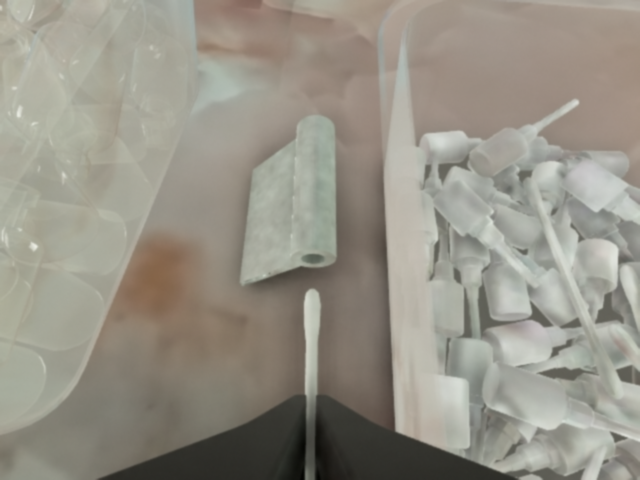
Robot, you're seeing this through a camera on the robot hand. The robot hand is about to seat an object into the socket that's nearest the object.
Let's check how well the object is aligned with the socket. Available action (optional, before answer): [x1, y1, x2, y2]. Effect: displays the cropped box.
[180, 210, 440, 470]
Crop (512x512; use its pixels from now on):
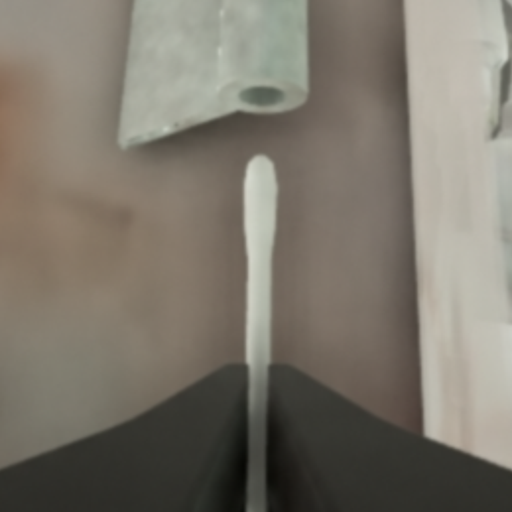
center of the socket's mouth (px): (262, 96)
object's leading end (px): (260, 155)
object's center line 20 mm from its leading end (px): (258, 319)
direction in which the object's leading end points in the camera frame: [0.00, -0.95, 0.32]
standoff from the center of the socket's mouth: 9.9 mm
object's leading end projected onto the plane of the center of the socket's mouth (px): (262, 86)
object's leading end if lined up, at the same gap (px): (261, 164)

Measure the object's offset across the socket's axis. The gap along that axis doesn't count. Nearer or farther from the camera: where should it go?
farther

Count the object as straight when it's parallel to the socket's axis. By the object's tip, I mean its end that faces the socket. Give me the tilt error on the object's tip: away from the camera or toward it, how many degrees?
Toward the camera, 8°

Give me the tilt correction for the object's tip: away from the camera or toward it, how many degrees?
Away from the camera, 8°
